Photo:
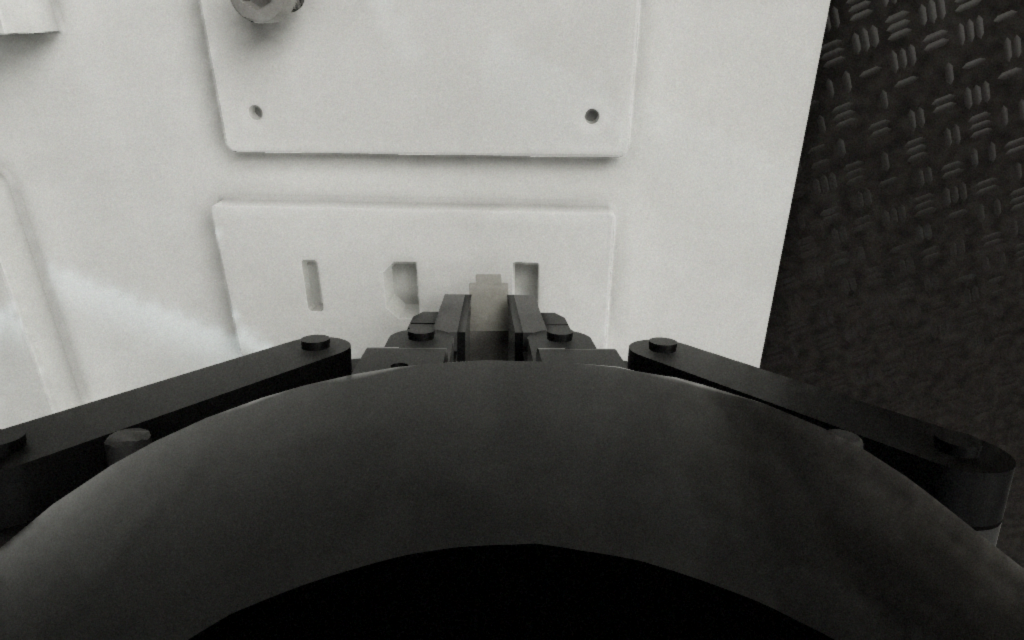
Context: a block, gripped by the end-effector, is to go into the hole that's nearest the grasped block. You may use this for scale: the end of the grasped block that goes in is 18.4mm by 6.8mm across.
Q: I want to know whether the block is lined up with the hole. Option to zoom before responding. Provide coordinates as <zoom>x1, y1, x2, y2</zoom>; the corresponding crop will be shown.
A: <zoom>400, 200, 580, 380</zoom>
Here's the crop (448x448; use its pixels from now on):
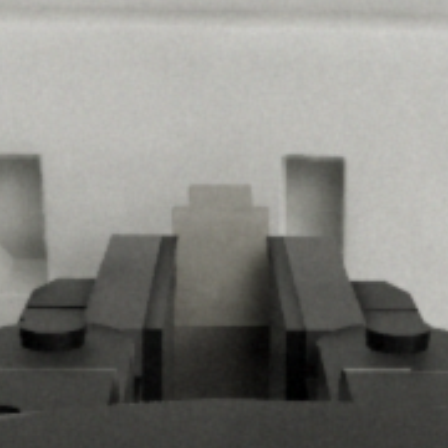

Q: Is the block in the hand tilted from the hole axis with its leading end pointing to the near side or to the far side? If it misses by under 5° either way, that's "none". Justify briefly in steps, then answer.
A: Leading end at (220, 262)
20 mm back along its center line: (221, 344)
If it were straight, that would be at (201, 346)
The difference has a component of 4.1 px to the near side
At about 8.89 px/mm, that's 4.1 / 8.89 = 0.5 mm
Its back end leans asin(0.5 / 20) = 1° that way, so its leading end points to the far side
=> none

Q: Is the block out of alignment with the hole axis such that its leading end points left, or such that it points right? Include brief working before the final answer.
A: Leading end at (220, 262)
20 mm back along its center line: (221, 344)
If it were straight, that would be at (201, 346)
The difference has a component of 19.6 px right
At about 10.07 px/mm, that's 19.6 / 10.07 = 1.9 mm
Its back end leans asin(1.9 / 20) = 5° that way, so its leading end points left
=> left

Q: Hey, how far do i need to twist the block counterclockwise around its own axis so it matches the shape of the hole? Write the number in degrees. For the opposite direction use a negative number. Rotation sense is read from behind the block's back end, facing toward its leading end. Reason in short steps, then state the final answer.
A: Across its leading end, its midline runs from (189, 262) to (251, 262)
Matched to the hole, that would run from (189, 263) to (251, 262)
So it's rolled about 1° clockwise
=> 1

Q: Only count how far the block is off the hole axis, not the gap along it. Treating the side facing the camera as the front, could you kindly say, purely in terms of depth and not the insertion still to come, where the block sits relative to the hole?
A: In front of it

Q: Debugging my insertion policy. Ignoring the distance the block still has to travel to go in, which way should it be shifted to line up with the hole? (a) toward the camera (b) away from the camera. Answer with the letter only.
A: b

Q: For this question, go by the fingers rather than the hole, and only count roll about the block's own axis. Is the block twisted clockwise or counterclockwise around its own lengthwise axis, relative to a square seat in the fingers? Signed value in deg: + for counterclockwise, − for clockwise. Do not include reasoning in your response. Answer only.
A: 1

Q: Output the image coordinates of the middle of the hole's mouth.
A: (311, 232)

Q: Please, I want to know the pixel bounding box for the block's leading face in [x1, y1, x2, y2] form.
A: [188, 184, 251, 337]

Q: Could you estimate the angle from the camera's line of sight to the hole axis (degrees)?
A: 24

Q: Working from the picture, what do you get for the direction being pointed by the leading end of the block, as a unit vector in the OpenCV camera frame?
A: [-0.04, -0.43, 0.90]

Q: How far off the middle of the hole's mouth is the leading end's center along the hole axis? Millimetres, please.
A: 15.6 mm

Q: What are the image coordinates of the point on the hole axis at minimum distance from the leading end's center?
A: (306, 288)

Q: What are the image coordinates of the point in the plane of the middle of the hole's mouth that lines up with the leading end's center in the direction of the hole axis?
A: (232, 208)
